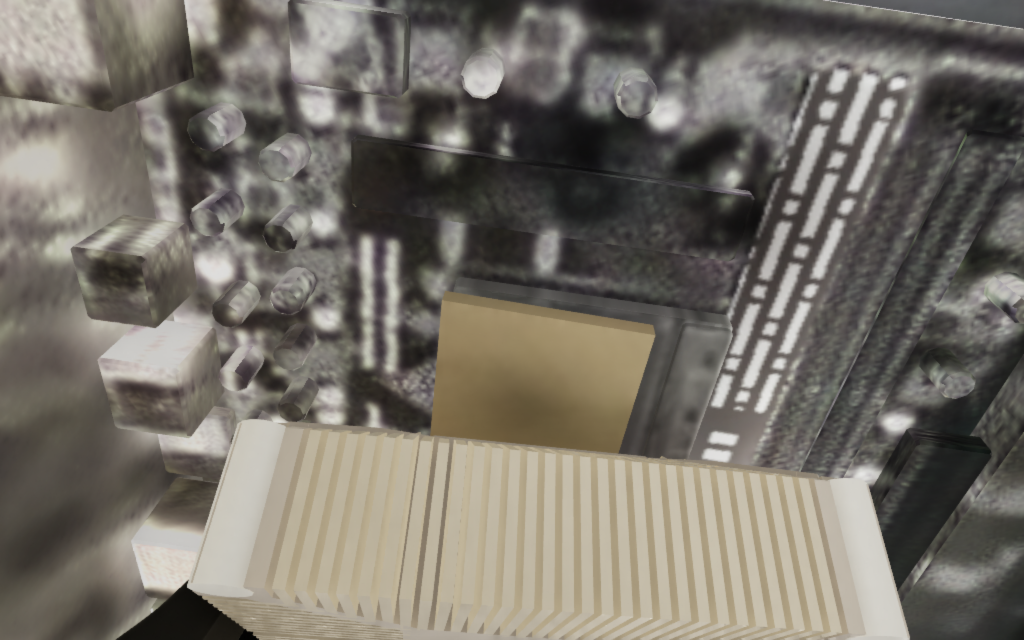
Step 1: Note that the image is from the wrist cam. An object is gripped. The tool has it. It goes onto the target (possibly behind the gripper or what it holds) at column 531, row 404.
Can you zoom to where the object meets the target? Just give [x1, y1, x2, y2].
[360, 40, 960, 640]
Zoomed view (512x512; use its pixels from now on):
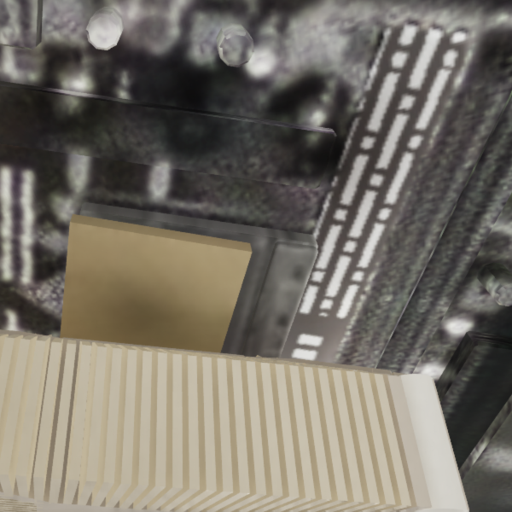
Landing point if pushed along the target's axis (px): (146, 308)
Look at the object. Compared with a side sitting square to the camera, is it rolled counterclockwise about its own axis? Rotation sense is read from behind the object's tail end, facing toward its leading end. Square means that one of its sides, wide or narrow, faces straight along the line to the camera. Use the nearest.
No
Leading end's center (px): (141, 375)
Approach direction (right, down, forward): [0.07, -0.51, 0.85]
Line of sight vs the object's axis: 70 degrees
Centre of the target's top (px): (146, 310)
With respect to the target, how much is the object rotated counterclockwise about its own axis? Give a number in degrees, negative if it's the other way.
-1
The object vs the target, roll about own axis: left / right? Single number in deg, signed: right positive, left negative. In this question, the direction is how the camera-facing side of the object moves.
+1
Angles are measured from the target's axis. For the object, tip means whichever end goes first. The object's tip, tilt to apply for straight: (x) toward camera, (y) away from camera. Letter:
y
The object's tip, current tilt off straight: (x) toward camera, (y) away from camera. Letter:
x
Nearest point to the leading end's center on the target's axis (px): (142, 378)
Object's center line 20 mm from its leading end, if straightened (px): (135, 463)
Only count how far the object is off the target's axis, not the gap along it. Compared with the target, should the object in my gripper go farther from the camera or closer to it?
It should go farther from the camera.
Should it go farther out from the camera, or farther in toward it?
Farther out from the camera, 0.8 mm.
